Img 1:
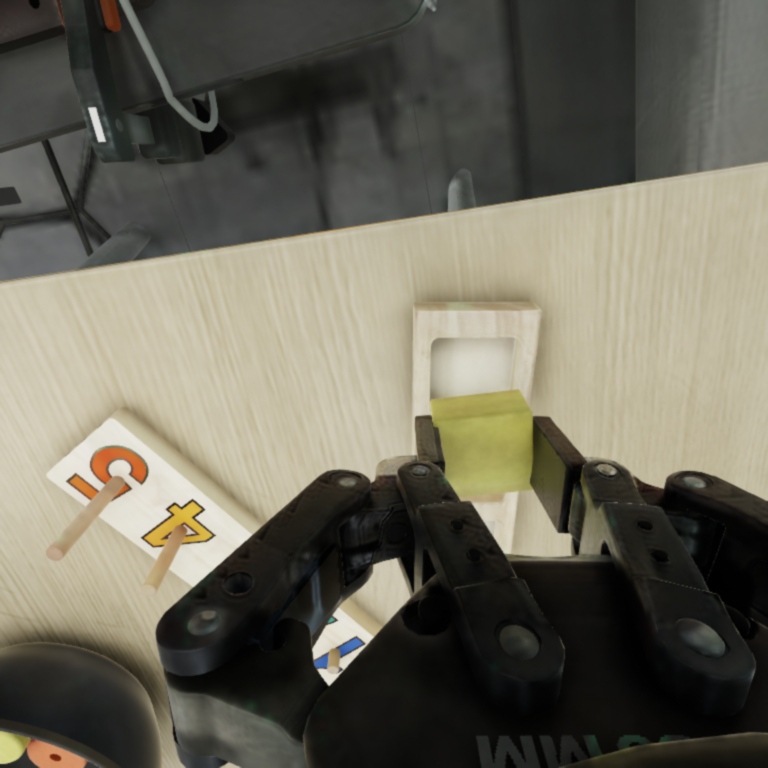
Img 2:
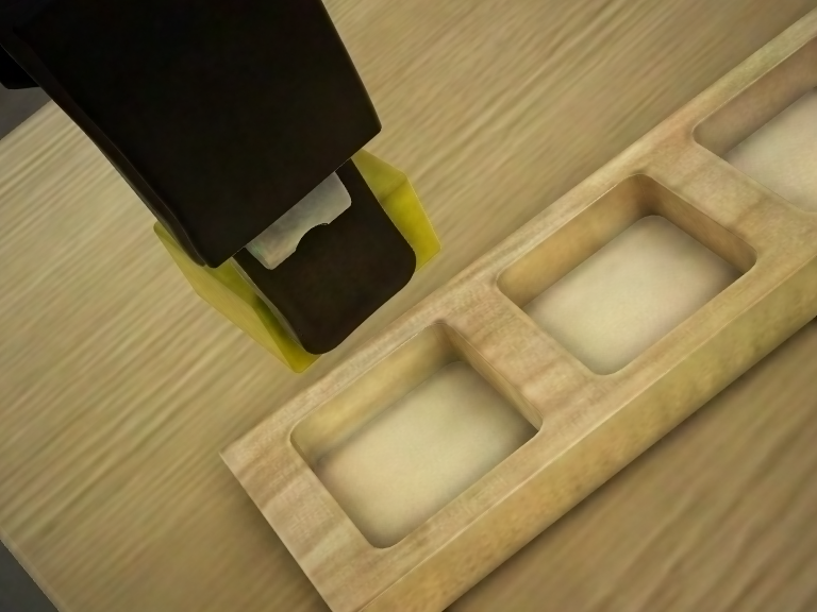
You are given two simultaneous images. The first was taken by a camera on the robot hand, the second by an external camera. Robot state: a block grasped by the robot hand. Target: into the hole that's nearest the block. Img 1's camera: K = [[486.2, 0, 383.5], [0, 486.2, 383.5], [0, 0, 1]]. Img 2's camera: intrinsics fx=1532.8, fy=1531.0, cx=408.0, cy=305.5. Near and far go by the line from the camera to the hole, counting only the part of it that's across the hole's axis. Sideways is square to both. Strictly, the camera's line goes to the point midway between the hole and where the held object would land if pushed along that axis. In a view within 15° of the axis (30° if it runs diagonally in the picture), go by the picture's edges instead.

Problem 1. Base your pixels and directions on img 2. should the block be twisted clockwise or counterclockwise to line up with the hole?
clockwise
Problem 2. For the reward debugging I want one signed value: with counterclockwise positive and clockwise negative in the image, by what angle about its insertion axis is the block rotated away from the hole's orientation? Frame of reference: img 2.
8°
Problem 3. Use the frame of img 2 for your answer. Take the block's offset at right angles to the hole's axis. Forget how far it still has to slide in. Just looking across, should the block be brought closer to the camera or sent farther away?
farther away
